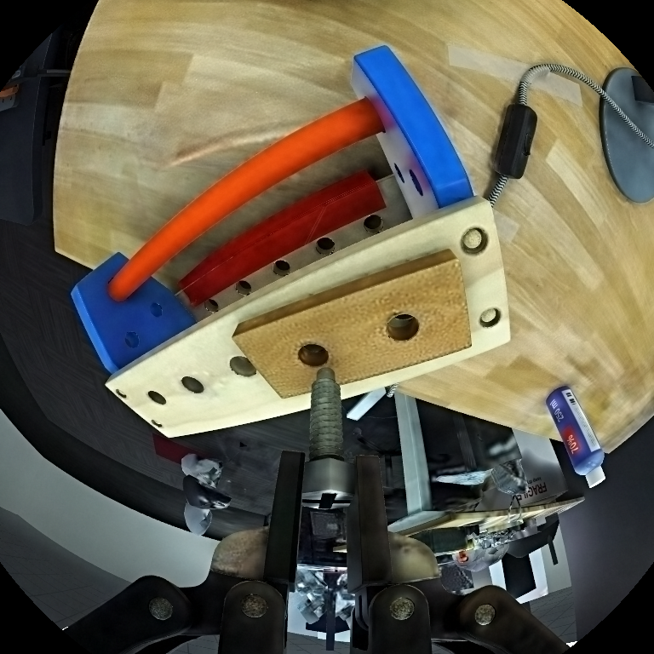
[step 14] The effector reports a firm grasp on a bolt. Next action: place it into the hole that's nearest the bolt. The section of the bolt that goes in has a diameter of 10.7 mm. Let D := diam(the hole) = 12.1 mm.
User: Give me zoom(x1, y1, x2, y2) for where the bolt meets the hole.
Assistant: zoom(250, 310, 420, 480)
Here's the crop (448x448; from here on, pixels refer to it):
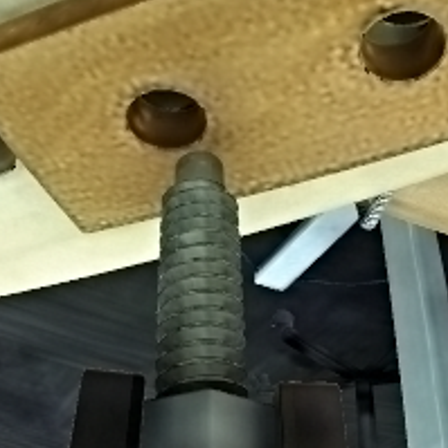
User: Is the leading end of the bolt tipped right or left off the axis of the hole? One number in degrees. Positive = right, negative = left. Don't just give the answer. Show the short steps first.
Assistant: Leading end at (199, 166)
30 mm back along its center line: (200, 342)
If it were straight, that would be at (186, 342)
The difference has a component of 14.0 px right
At about 8.16 px/mm, that's 14.0 / 8.16 = 1.7 mm
Its tail end leans asin(1.7 / 30) = 3° that way, so its leading end points left
So: -3
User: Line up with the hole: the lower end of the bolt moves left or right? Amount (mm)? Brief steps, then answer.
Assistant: Leading end at (199, 166), hole at (166, 121)
Gap along the axis ≈ 4.6 mm
Pushed straight in, it lands at (200, 145)
Its miss has a component of 36.7 px right
Scale that way ≈ 6.59 px/mm
Offset = 36.7 / 6.59 = 5.6 mm
So: Left, 5.6 mm
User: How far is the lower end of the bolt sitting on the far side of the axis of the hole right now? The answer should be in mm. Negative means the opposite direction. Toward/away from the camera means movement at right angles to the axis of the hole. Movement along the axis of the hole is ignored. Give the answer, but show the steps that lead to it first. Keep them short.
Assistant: Leading end at (199, 166), hole at (166, 121)
Gap along the axis ≈ 4.6 mm
Pushed straight in, it lands at (200, 145)
Its miss has a component of 19.8 px farther from the camera
Scale that way ≈ 4.63 px/mm
Offset = 19.8 / 4.63 = 4.3 mm
So: 4.3
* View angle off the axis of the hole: 44 deg
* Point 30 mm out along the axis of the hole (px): (145, 289)
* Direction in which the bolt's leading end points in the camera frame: [-0.01, -0.61, 0.79]
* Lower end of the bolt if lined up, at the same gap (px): (163, 143)
